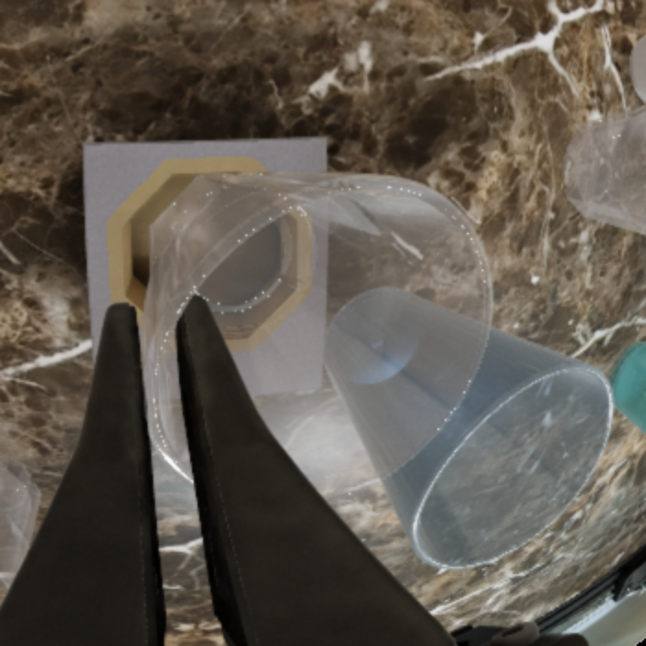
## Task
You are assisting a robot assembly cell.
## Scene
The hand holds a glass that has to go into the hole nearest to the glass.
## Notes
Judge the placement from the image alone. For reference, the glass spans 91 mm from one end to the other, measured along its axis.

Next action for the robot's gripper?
Swing the glass's tail end 9° to the left and 5° toward the top of the picture, pivoting on its leading end. Shift the glass 7.5 mm to the left and 3.6 mm toward the bottom of the picture. Then push it straight in.
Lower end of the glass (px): (232, 254)
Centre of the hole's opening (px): (211, 259)
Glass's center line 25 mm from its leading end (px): (252, 275)
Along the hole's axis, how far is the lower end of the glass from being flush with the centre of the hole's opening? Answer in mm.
Can't tell exactly from nearly end-on: roughly 1 to 21 mm. A side view would help.
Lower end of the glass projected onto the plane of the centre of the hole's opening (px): (230, 250)
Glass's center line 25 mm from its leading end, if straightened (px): (241, 270)
